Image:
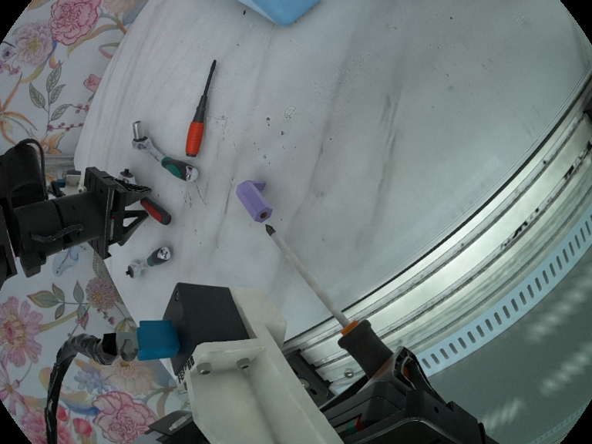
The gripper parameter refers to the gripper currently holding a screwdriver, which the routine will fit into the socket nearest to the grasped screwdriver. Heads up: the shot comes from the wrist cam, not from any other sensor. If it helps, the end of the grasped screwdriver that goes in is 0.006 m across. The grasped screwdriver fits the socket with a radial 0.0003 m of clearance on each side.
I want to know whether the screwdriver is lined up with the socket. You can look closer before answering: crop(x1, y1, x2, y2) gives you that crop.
crop(210, 170, 310, 270)
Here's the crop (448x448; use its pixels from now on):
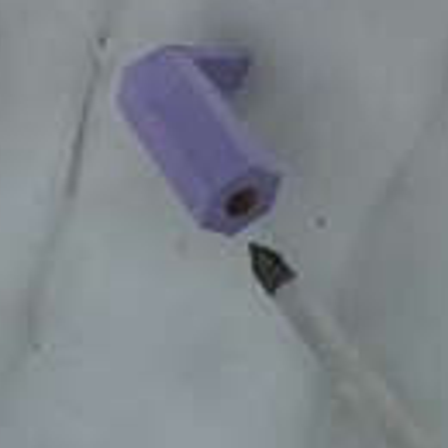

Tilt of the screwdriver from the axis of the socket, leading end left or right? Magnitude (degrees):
1.6 degrees left

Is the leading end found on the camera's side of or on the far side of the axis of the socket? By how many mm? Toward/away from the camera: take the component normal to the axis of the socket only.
3.3 mm to the far side

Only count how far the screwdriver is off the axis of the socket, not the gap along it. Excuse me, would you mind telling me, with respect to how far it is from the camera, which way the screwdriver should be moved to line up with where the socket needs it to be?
Nearer the camera

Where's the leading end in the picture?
[251, 244]

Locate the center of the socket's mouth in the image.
[241, 202]

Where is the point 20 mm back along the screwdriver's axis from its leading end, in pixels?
[312, 323]

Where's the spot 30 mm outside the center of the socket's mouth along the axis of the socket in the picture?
[329, 321]

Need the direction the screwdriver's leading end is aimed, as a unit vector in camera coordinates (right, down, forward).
[-0.59, -0.67, 0.45]

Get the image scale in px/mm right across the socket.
5.5

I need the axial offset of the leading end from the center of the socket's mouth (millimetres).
6.5

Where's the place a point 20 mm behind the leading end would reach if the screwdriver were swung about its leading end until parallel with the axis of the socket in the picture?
[309, 324]

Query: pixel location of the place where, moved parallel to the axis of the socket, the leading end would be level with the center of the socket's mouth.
[234, 220]
